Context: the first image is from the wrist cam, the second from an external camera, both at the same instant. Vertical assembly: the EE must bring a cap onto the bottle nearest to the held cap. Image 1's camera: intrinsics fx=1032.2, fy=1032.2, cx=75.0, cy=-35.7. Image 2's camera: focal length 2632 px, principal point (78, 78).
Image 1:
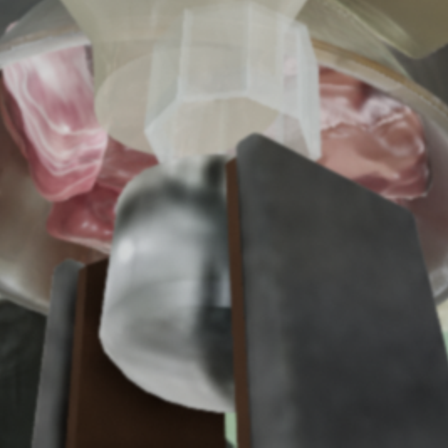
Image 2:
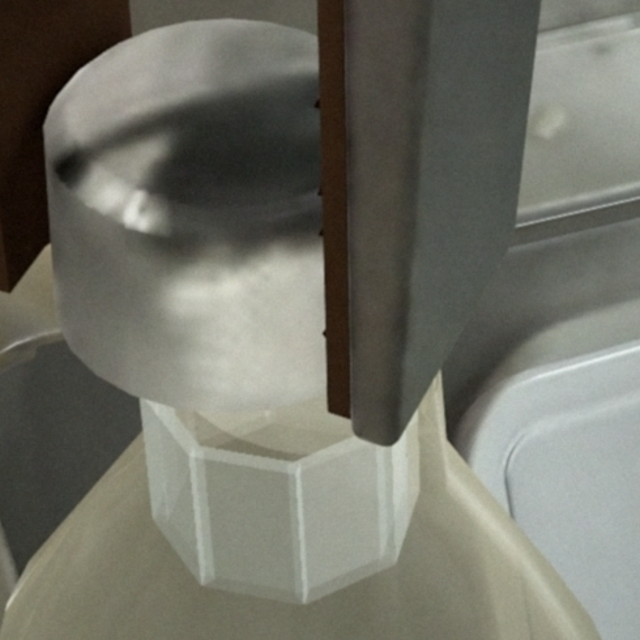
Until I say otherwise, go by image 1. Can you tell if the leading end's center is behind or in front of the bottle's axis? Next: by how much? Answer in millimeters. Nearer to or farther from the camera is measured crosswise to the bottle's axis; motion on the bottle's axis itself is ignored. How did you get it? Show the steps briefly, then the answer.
Image 1: leading end at (225, 223), bottle at (232, 144)
Image 2: leading end at (226, 294), bottle at (278, 375)
Let g be the gap along the axis, d the offset away from image 1's camera, and s the offset to the right in image 1
s ≈ -0.5 mm
In image 1 it looks 10.6 mm out along the axis: 0.81 g + 0.59 d = 10.6
In image 2 it looks -4.1 mm across the axis (right is positive): -0.98 d + 0.21 s = -4.1
Solving: g = 10.1 mm, d = 4.1 mm
=> Behind, 4.1 mm
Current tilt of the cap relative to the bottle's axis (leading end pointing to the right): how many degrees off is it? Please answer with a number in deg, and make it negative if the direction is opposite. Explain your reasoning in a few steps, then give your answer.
Leading end at (225, 223)
20 mm back along its center line: (219, 362)
If it were straight, that would be at (219, 366)
The difference has a component of 0.1 px to the left
At about 8.33 px/mm, that's 0.1 / 8.33 = 0.0 mm
Its back end leans asin(0.0 / 20) = 0° that way
=> 0
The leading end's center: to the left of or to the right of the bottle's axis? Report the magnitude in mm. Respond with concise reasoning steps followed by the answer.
Leading end at (225, 223), bottle at (232, 144)
Gap along the axis ≈ 10.1 mm
Pushed straight on, it lands at (228, 161)
Its miss has a component of 3.7 px to the left
Scale that way ≈ 7.17 px/mm
Offset = 3.7 / 7.17 = 0.5 mm
=> Left, 0.5 mm
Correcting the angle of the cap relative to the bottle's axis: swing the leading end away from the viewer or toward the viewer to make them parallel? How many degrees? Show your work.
If it were straight, the cap would be seen about 58° from end-on
It's seen about 56° from end-on
Its back end leans 58 - 56 = 2° toward the viewer, so its leading end points away from the viewer
=> Toward, 2°
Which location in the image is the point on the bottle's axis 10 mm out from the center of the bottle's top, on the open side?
(230, 206)
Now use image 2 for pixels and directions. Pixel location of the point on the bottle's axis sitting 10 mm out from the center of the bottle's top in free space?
(274, 290)
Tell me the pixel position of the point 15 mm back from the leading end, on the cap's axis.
(224, 156)
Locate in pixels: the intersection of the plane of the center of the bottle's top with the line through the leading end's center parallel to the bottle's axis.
(231, 380)
